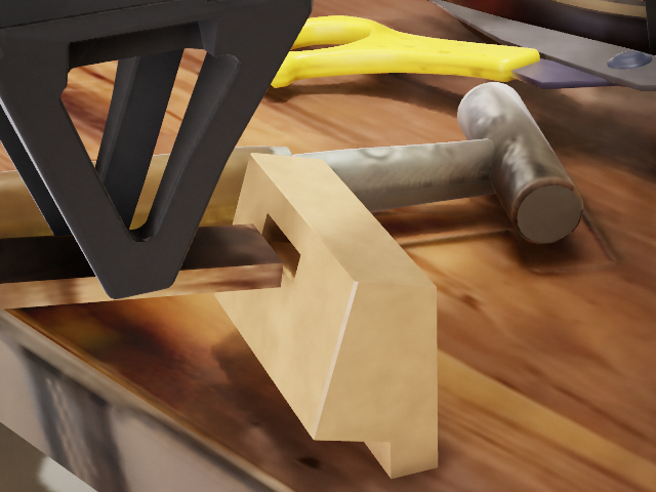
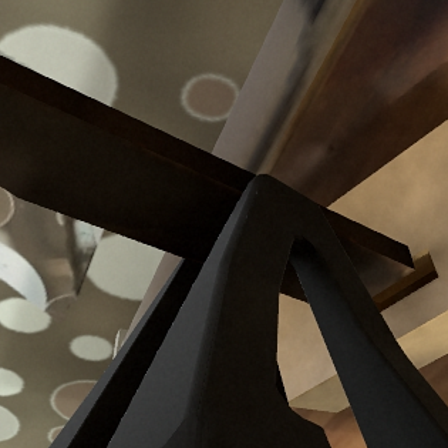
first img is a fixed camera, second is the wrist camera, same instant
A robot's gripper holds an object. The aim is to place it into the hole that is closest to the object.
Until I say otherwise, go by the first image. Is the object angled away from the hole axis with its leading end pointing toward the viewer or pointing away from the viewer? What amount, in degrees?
Toward, 2°

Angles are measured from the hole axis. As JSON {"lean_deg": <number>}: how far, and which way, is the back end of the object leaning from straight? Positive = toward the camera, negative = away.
{"lean_deg": -2}

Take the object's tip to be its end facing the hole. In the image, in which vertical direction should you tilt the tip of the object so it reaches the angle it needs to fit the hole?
Down

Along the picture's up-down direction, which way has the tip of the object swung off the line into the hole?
Upward
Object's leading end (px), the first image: (267, 254)
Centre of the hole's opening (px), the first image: (280, 247)
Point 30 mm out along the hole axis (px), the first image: (155, 238)
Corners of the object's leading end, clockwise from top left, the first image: (253, 223), (286, 262), (283, 287), (250, 247)
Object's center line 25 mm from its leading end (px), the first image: (162, 261)
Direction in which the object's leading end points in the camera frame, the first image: [0.92, -0.06, 0.40]
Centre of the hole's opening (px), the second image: (393, 286)
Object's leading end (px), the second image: (375, 282)
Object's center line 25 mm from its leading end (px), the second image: (290, 246)
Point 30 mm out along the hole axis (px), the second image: (297, 259)
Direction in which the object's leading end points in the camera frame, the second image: [0.78, 0.35, 0.52]
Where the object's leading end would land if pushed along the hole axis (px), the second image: (385, 284)
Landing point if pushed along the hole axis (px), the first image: (281, 255)
